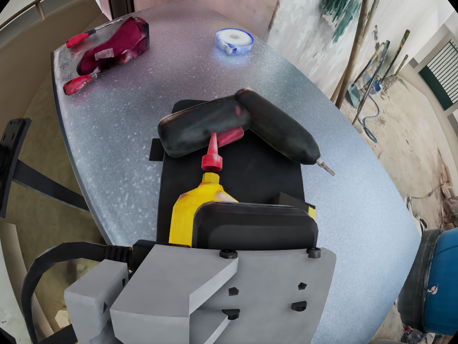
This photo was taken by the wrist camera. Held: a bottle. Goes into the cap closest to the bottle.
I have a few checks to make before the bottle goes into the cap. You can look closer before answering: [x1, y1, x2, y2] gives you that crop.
[170, 130, 270, 230]
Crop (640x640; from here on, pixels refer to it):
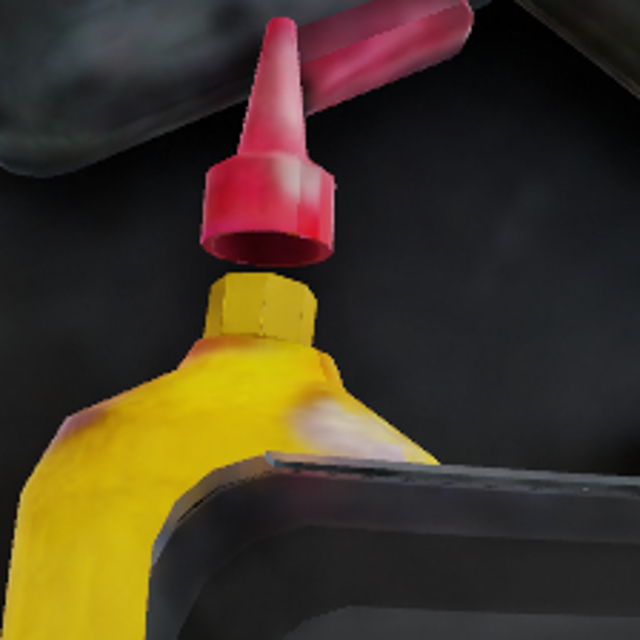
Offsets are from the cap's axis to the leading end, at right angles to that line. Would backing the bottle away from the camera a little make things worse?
No
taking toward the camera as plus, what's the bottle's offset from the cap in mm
+6 mm
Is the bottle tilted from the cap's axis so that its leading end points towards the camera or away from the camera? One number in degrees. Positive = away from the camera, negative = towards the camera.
7.3
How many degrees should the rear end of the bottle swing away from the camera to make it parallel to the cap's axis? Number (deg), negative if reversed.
7.3
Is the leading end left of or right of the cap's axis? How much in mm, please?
0 mm
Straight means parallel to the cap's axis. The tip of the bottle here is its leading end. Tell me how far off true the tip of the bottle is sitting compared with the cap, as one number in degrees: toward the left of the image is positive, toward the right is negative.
-2.5°
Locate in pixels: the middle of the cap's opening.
[266, 247]
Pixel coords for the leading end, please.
[264, 293]
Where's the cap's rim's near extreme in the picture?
[267, 230]
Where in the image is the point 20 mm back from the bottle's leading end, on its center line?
[247, 426]
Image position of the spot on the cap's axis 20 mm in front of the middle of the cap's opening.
[256, 378]
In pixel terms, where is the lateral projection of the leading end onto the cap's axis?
[262, 302]
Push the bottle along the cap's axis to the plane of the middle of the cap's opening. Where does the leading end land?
[268, 236]
